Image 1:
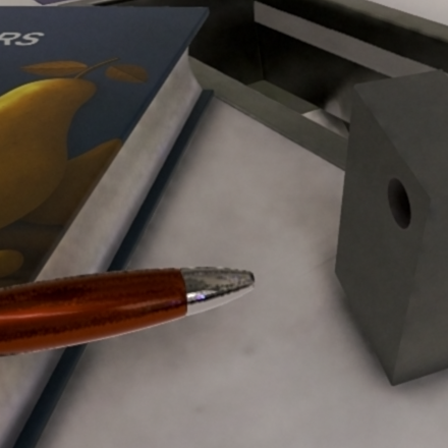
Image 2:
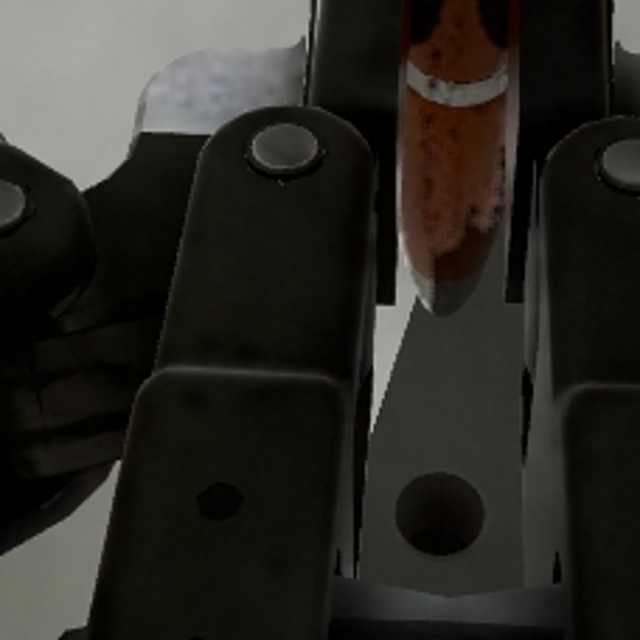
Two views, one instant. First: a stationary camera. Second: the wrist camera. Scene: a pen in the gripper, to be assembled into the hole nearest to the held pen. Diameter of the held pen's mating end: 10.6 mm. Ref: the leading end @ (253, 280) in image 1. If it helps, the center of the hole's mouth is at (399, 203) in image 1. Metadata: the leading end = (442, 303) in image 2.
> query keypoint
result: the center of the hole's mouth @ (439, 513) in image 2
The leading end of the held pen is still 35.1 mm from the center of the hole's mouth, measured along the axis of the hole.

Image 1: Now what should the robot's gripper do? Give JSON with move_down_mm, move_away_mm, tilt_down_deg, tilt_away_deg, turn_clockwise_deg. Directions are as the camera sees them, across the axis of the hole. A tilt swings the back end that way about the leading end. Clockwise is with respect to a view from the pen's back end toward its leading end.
{"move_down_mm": -8.6, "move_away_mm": -4.7, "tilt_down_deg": 5, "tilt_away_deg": 4, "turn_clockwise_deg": 0}
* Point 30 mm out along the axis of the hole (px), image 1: (271, 233)
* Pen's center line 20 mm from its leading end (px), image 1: (158, 295)
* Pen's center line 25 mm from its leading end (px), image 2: (450, 199)
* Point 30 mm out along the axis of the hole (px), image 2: (450, 397)
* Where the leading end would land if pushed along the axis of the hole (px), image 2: (431, 446)
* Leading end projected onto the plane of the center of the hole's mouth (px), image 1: (400, 242)
